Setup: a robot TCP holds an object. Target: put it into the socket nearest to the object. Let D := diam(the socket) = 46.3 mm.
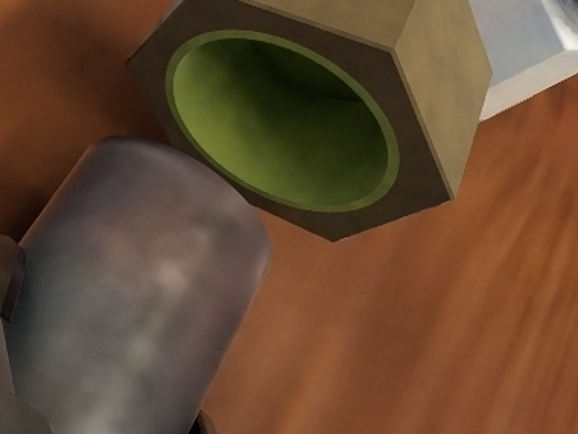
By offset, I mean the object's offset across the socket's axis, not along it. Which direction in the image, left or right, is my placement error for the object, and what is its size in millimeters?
Left, 9 mm

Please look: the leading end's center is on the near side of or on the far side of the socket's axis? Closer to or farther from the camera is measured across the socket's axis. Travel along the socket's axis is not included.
far side

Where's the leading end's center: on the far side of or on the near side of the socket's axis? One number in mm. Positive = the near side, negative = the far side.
-19
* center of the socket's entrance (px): x=272, y=126
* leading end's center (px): x=172, y=211
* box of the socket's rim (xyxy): [173, 38, 388, 205]
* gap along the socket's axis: 18 mm
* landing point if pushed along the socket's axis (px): x=210, y=149
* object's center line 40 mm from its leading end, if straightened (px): x=67, y=384
